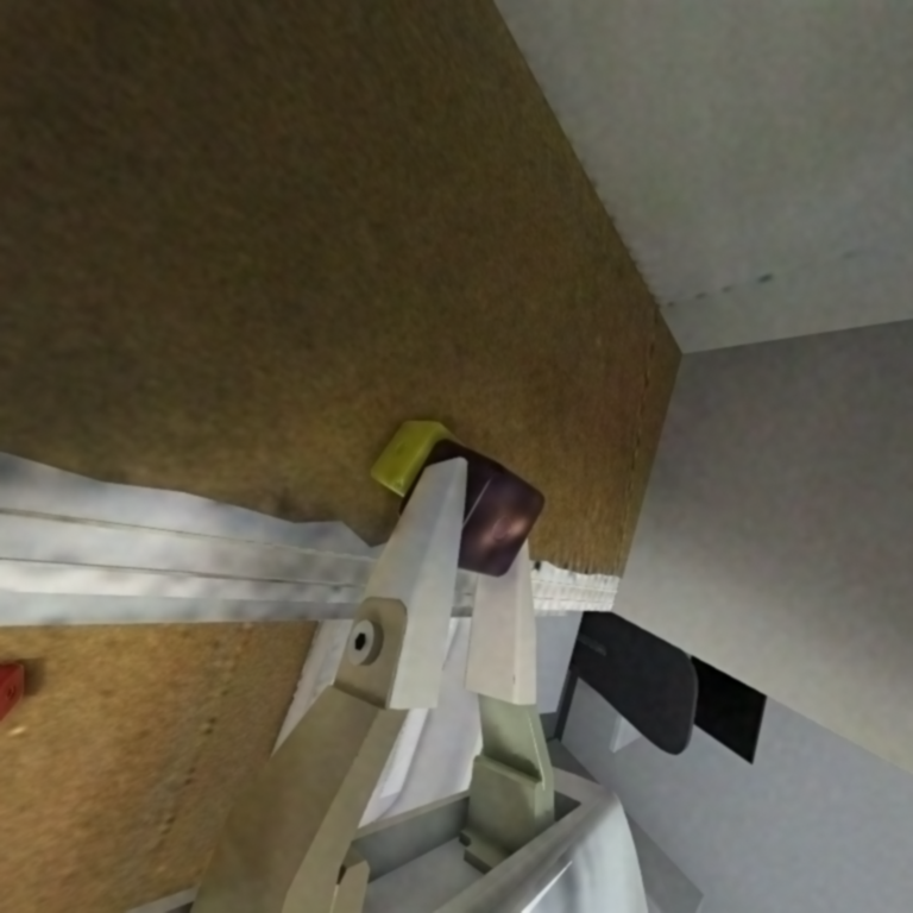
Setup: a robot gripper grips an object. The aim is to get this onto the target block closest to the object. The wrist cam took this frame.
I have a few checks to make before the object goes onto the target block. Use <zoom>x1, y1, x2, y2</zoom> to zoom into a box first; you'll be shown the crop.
<zoom>380, 360, 610, 590</zoom>
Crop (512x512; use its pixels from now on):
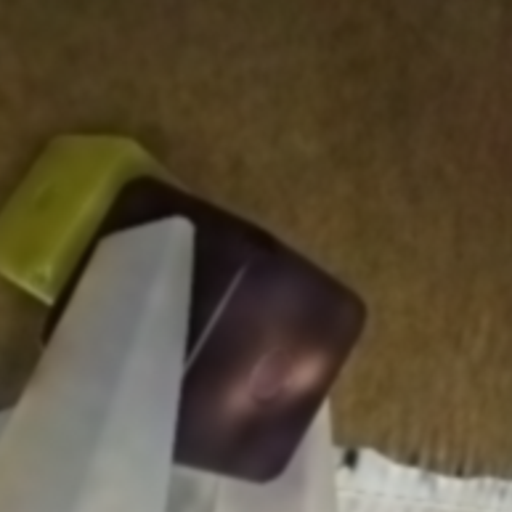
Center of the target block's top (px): (142, 252)
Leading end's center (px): (145, 283)
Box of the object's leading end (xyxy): [27, 165, 243, 383]
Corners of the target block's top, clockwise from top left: (130, 135), (232, 228), (155, 360), (34, 281)
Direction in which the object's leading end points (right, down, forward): [-0.56, -0.30, 0.77]
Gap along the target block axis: 7.3 mm
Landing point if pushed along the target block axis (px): (126, 277)
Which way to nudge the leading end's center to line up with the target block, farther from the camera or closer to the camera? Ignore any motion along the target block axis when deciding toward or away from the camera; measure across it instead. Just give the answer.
Farther
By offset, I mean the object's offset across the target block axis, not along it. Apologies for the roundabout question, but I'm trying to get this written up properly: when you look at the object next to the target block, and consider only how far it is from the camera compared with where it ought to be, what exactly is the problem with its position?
It's too close to the camera
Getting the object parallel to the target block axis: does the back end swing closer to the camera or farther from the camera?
Closer
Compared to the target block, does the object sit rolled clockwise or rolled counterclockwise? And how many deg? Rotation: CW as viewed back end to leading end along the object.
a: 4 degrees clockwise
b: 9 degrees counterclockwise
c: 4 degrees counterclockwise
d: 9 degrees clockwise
b
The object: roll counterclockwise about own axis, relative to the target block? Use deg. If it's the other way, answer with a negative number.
9
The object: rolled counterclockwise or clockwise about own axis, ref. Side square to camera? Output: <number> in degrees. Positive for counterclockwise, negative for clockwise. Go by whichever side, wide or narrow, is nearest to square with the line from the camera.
7
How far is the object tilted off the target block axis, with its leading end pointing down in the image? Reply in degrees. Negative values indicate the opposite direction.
-11
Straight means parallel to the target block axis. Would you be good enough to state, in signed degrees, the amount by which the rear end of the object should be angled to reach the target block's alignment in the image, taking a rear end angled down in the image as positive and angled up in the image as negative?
-11°
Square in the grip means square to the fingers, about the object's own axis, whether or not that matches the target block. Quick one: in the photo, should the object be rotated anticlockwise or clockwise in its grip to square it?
It should be rotated clockwise in its grip.
